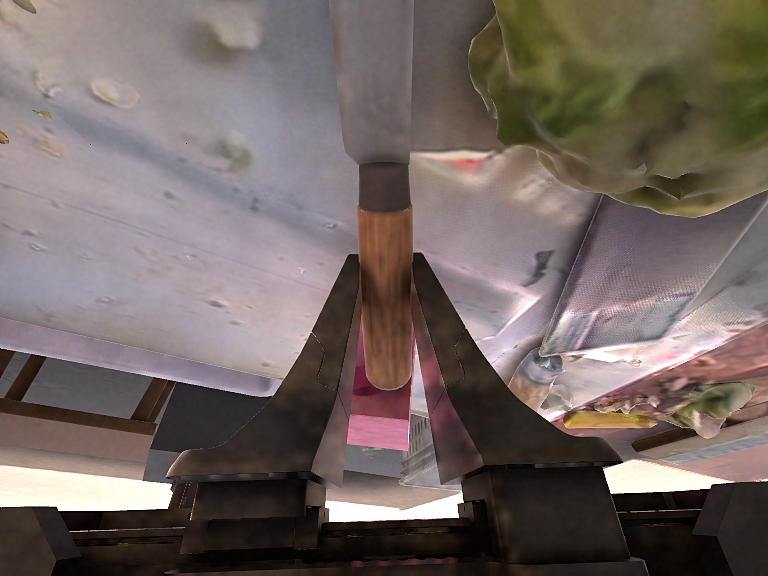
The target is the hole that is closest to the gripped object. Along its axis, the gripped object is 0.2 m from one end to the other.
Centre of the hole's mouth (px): (364, 380)
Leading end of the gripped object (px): (388, 378)
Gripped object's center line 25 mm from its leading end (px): (387, 347)
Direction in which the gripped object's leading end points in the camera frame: [0.02, 0.72, 0.70]
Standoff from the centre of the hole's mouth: 2 mm
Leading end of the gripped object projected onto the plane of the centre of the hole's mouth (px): (388, 381)
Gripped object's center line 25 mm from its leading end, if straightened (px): (387, 350)
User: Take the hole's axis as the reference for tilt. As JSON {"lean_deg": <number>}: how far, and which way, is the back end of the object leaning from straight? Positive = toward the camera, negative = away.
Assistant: {"lean_deg": -3}
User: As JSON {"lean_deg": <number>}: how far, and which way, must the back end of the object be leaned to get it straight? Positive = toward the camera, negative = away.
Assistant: {"lean_deg": 3}
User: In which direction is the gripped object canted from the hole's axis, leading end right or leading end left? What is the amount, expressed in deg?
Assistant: 1° left
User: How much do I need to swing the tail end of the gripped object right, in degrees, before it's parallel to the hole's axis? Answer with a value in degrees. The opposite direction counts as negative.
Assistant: -1
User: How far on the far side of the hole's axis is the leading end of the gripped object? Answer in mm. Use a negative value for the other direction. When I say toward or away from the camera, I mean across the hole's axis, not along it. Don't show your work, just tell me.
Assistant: -2
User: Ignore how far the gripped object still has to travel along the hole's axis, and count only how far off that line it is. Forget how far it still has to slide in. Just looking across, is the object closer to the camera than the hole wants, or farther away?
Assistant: closer
